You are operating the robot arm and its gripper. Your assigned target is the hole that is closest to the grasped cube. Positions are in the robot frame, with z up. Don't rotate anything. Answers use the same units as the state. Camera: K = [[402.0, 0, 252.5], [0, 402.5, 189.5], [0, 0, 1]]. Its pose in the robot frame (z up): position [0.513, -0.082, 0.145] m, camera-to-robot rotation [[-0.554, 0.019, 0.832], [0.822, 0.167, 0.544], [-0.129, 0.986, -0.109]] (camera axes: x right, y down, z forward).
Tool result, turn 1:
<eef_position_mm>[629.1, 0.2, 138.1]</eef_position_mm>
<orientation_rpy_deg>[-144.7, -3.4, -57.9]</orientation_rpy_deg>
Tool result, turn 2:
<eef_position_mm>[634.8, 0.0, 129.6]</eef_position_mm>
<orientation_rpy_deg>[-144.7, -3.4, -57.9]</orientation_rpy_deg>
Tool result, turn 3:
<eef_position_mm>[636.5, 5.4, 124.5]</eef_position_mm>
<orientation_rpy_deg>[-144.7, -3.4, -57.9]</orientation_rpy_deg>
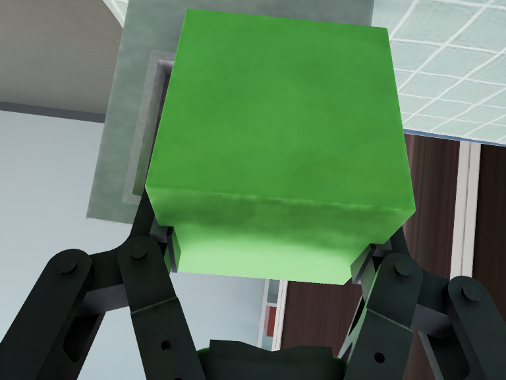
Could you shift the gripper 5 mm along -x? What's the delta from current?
[-5.0, 0.0, 0.0]
